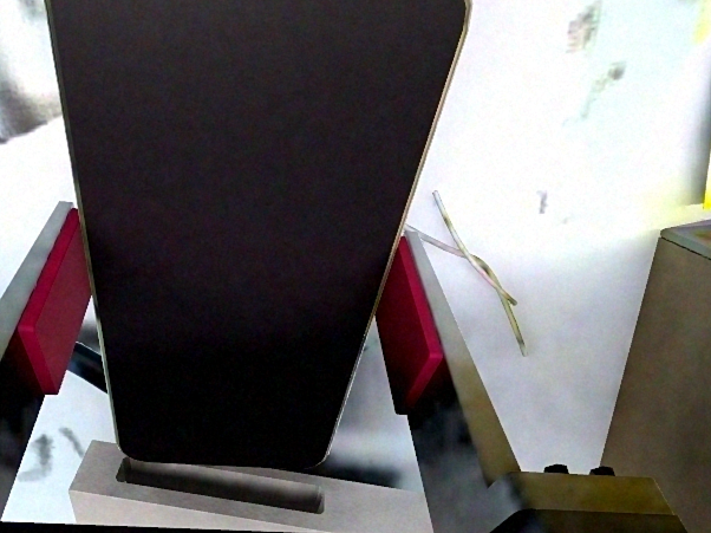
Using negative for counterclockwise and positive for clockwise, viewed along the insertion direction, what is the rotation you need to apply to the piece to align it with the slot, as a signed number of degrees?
+7°
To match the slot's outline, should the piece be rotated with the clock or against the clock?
with
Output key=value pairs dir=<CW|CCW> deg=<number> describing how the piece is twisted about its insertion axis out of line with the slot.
dir=CCW deg=7
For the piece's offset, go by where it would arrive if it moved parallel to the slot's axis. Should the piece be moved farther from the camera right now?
No
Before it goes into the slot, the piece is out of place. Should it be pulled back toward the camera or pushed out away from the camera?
Pulled back
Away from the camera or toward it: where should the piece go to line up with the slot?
Toward it
